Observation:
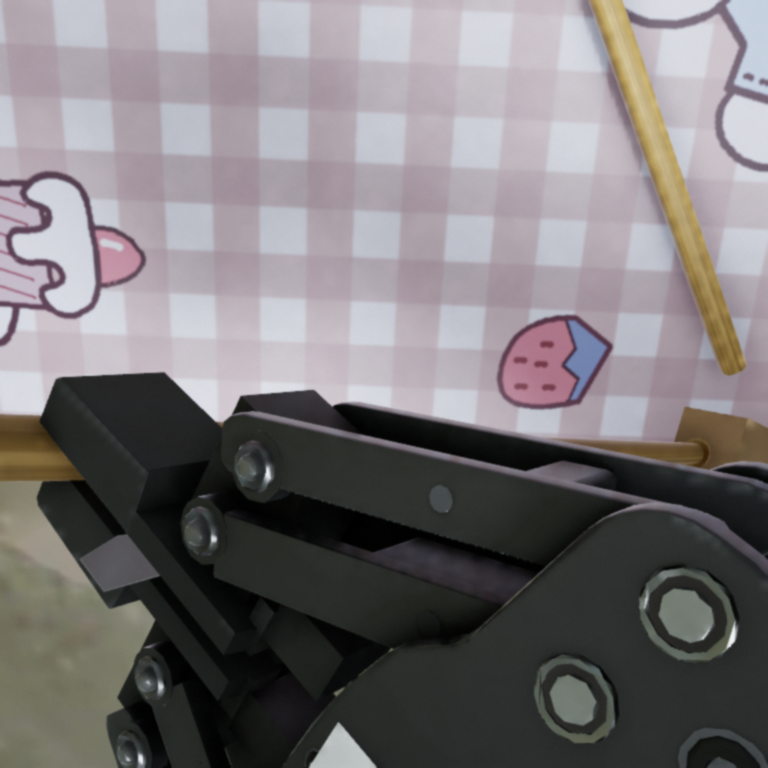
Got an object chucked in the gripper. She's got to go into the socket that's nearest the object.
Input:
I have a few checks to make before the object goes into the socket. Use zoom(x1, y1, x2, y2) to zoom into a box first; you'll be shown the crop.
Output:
zoom(640, 380, 750, 490)
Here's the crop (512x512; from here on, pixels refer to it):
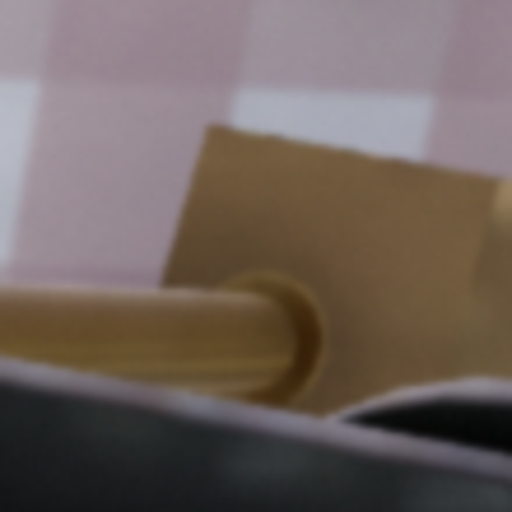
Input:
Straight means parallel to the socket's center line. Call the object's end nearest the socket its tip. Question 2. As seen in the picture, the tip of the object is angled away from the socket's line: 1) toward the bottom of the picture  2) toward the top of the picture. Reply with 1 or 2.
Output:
2
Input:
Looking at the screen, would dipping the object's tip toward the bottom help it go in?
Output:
Yes
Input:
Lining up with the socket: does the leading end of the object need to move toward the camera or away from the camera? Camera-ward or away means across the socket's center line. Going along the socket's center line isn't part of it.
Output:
away
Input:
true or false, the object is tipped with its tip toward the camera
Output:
false
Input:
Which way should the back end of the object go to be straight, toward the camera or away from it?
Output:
Away from the camera, by 8°.
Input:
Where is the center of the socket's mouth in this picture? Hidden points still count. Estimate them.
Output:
[256, 345]
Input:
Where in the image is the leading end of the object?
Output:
[260, 341]
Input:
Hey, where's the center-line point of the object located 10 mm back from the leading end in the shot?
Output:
[169, 340]
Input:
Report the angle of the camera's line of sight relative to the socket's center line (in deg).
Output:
32°
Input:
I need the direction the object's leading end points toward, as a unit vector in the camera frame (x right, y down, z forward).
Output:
[0.72, 0.06, 0.69]
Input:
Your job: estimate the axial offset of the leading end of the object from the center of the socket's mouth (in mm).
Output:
2.7 mm
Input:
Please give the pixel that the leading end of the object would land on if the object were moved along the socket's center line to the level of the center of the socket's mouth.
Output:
[285, 352]
